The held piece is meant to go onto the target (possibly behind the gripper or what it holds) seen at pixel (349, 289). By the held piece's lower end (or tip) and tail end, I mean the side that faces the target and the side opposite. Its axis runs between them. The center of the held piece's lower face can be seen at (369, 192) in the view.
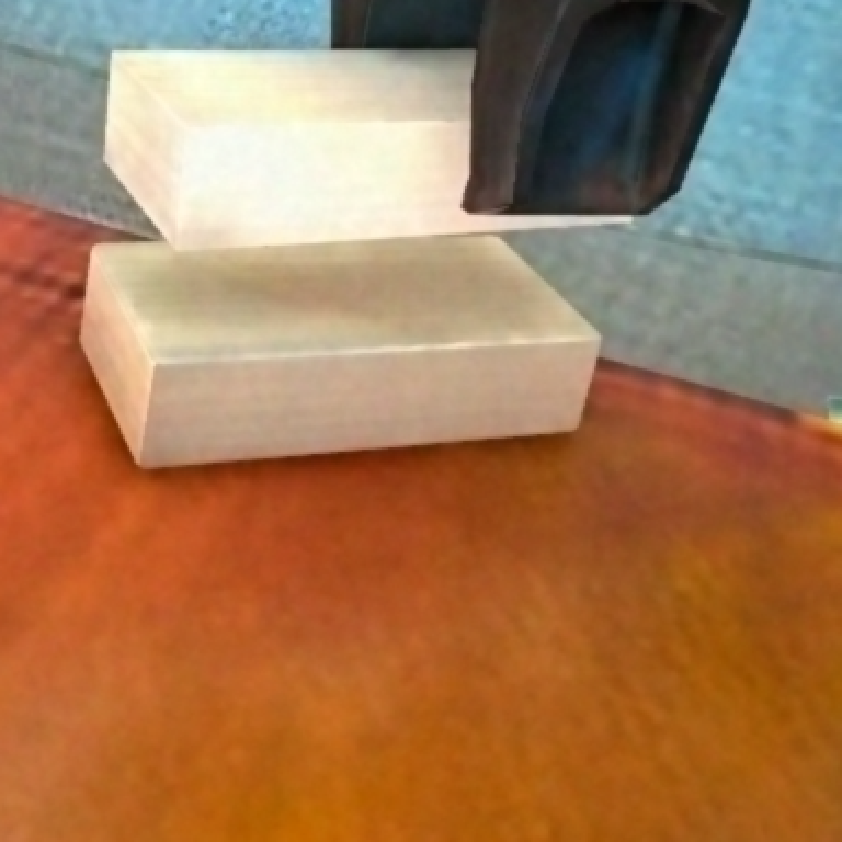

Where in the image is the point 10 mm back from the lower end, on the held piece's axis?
(379, 117)
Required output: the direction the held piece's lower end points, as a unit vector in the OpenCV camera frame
[-0.12, 0.94, 0.31]
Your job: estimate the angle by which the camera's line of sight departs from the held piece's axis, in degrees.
70°
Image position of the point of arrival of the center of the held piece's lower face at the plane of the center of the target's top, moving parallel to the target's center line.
(349, 288)
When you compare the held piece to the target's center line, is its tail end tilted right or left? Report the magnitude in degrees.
Left, 4°
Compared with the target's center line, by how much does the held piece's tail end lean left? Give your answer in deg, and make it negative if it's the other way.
+4
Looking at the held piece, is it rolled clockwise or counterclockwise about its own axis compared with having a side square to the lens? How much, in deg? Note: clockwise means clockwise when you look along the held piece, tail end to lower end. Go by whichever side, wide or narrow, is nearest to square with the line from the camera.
Counterclockwise, 28°
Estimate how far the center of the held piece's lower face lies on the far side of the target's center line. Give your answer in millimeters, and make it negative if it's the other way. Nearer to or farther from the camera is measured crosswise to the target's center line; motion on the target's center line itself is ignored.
0
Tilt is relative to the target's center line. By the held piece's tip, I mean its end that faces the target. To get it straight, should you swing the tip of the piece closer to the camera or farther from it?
farther
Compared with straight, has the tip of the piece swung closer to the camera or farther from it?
closer
